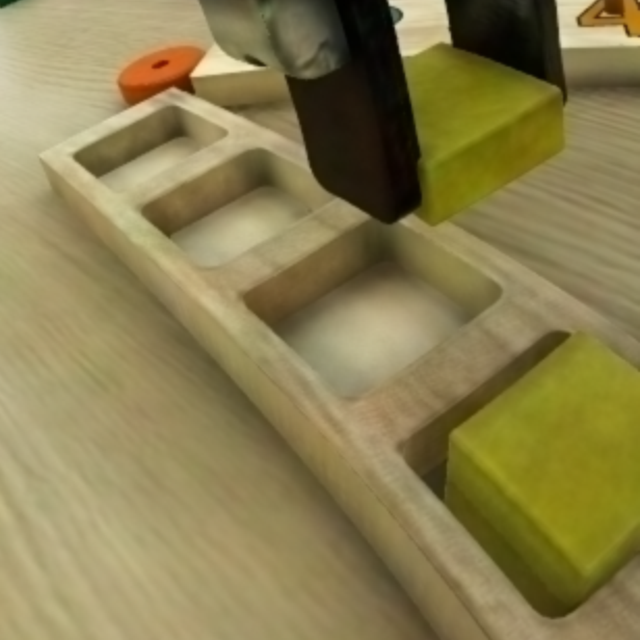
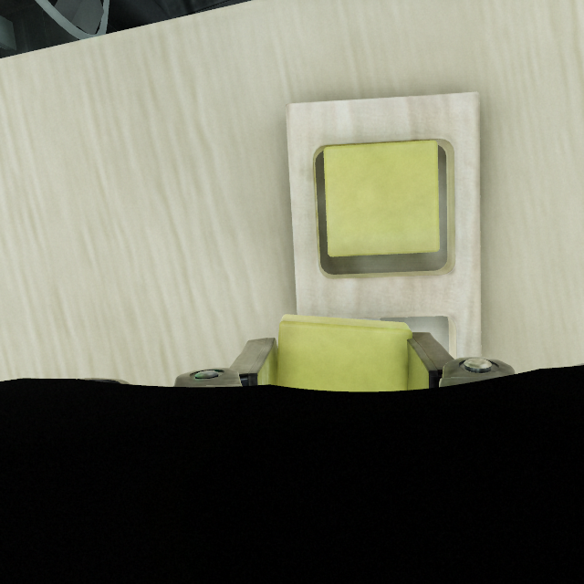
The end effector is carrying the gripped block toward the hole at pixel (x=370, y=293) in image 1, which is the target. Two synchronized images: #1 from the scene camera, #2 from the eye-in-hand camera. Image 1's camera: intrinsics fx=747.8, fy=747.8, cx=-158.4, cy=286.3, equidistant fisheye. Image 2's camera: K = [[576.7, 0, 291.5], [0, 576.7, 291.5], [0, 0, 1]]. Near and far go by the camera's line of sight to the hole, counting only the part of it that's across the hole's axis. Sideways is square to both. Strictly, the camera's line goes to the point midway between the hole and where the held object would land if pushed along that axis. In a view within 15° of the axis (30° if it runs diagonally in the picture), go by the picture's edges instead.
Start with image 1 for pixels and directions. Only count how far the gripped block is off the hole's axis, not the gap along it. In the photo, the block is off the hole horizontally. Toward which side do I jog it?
The left side
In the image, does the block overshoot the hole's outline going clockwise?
Yes.
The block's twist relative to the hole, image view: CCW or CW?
CW
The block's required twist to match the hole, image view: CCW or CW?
CCW
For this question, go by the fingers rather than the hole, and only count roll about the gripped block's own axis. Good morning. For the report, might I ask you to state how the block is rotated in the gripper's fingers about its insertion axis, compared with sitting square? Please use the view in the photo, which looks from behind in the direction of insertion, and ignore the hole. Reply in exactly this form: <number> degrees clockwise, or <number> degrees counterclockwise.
7 degrees clockwise
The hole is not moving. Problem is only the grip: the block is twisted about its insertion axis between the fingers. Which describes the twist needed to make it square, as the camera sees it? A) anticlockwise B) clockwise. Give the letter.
A
